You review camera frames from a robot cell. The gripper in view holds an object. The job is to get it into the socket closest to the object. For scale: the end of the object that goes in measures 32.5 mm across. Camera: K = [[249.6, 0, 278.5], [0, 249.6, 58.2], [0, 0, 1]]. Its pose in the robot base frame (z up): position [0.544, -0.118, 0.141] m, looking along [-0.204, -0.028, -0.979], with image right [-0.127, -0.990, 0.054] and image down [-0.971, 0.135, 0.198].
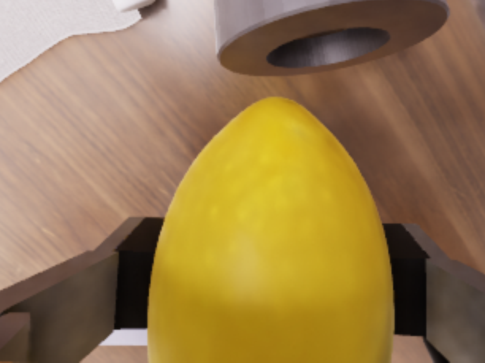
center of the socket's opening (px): (326, 51)
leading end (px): (276, 96)
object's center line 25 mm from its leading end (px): (274, 188)
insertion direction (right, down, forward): [-0.14, -0.96, 0.26]
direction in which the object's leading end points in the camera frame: [0.02, -1.00, 0.05]
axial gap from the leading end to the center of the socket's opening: 10.4 mm
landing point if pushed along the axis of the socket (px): (271, 61)
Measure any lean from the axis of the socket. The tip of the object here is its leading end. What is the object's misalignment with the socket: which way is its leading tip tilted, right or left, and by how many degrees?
Right, 10 degrees
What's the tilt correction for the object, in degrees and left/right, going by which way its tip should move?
10° left
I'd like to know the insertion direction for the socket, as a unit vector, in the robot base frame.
[0.89, 0.00, -0.45]
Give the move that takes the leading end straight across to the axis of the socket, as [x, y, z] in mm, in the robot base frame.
[1.1, -15.7, 2.2]
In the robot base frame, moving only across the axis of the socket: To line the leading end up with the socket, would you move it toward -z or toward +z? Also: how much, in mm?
2.2 mm +z
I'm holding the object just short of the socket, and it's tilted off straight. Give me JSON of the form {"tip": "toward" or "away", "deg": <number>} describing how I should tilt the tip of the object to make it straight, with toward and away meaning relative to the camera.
{"tip": "away", "deg": 11}
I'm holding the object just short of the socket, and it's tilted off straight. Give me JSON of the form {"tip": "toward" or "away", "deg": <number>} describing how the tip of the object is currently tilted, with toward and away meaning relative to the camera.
{"tip": "toward", "deg": 11}
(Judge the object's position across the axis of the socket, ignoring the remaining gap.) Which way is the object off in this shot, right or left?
It's off to the left.
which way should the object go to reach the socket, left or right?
right
